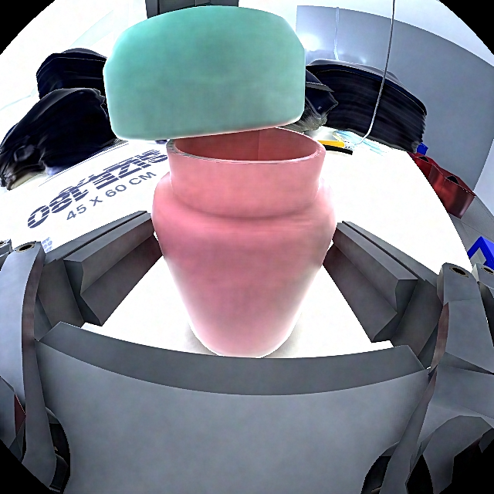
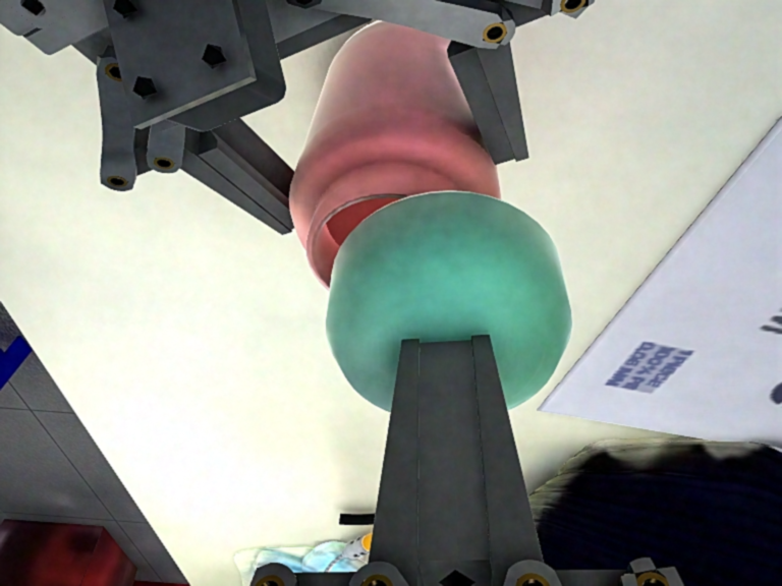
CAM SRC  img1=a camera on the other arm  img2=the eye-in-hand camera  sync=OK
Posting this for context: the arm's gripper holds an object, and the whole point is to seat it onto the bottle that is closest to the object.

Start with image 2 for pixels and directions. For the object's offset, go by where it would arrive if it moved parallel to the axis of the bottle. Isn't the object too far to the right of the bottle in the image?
Yes
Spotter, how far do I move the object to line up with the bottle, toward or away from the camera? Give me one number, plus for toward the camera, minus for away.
+2.1 mm
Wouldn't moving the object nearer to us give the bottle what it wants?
Yes
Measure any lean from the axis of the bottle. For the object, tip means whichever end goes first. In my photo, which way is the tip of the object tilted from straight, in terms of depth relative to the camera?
Away from the camera
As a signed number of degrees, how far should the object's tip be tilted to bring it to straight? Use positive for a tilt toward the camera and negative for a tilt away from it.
+4°
